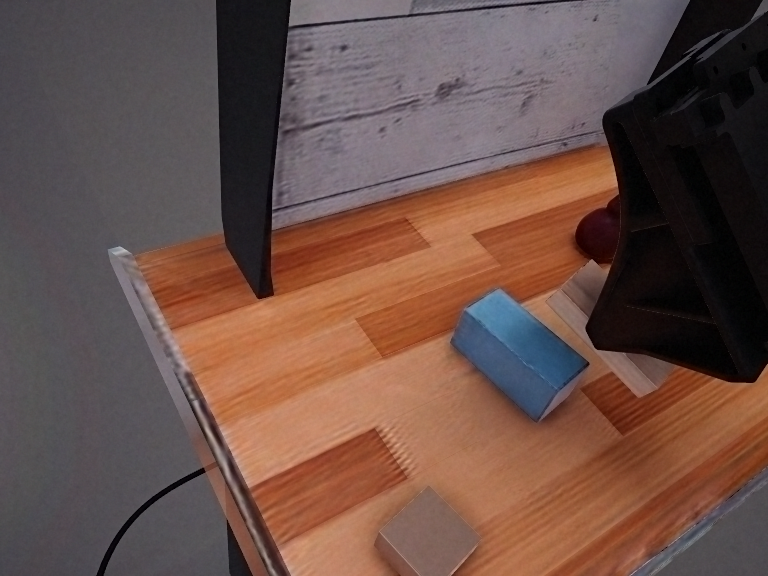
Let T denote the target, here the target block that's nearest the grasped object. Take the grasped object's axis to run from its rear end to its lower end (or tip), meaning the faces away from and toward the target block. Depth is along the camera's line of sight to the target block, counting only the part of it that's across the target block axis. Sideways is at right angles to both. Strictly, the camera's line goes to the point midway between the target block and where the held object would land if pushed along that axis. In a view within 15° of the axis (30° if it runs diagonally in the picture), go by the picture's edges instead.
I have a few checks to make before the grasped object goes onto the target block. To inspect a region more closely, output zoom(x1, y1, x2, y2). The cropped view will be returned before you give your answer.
zoom(378, 160, 768, 550)
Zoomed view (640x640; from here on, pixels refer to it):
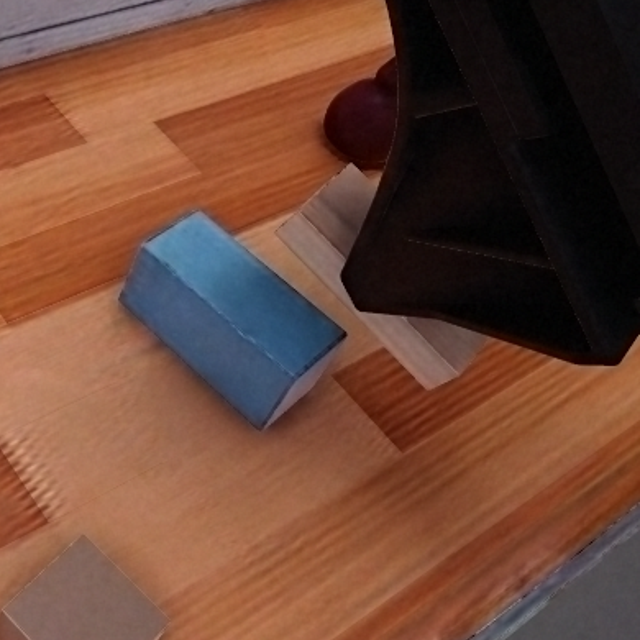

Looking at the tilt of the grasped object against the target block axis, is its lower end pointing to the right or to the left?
Left

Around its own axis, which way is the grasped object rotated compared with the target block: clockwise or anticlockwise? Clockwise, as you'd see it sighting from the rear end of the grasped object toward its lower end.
Anticlockwise

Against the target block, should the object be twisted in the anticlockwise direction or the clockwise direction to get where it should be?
clockwise

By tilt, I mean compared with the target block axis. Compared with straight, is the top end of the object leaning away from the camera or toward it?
Toward

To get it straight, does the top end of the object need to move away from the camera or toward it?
Away

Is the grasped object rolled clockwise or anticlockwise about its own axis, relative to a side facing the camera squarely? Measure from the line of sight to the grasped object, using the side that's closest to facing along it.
Anticlockwise

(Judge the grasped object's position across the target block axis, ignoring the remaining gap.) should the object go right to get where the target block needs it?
no

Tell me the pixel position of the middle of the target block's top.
(243, 287)

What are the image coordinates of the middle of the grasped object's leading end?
(373, 283)

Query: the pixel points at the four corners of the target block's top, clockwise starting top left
(138, 242), (197, 205), (351, 333), (295, 380)

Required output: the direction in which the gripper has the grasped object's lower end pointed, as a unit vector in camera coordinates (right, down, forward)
[-0.26, 0.44, 0.86]

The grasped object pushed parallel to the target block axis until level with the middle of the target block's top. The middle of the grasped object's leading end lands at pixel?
(352, 315)

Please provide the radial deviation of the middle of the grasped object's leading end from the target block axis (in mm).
33.3 mm
